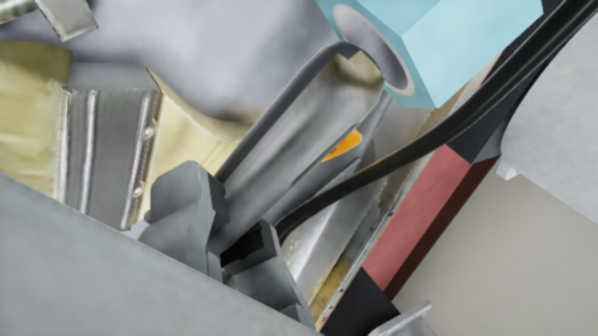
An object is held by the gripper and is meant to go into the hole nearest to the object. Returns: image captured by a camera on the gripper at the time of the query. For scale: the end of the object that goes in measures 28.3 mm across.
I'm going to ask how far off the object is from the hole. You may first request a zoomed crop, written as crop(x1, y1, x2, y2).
crop(130, 0, 450, 320)
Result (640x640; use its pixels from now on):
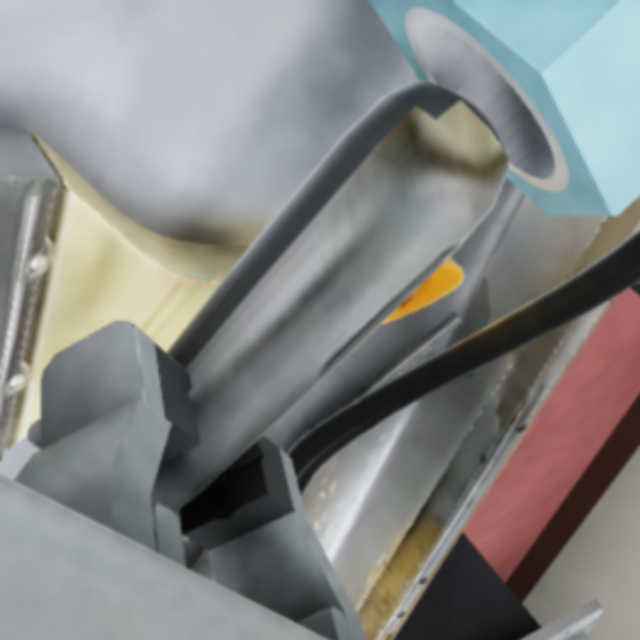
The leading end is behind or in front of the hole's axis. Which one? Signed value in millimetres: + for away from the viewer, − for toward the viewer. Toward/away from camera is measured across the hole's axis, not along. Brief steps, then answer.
Leading end at (474, 112), hole at (484, 104)
Gap along the axis ≈ 1.2 mm
Pushed straight in, it lands at (479, 108)
Its miss has a component of 6.0 px away from the viewer
Scale that way ≈ 1.62 px/mm
Offset = 6.0 / 1.62 = 3.7 mm
Answer: 3.7
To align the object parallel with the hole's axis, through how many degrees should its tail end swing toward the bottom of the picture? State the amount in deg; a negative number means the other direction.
-4
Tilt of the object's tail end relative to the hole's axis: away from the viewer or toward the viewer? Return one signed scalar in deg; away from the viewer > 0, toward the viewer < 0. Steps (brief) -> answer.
If it were straight, the object would be seen about 75° from end-on
It's seen about 71° from end-on
Its tail end leans 75 - 71 = 4° toward the viewer, so its leading end points away from the viewer
Answer: -4
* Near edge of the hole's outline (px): (508, 82)
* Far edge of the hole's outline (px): (465, 121)
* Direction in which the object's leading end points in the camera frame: [0.68, -0.73, 0.02]
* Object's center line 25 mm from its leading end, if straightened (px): (370, 209)
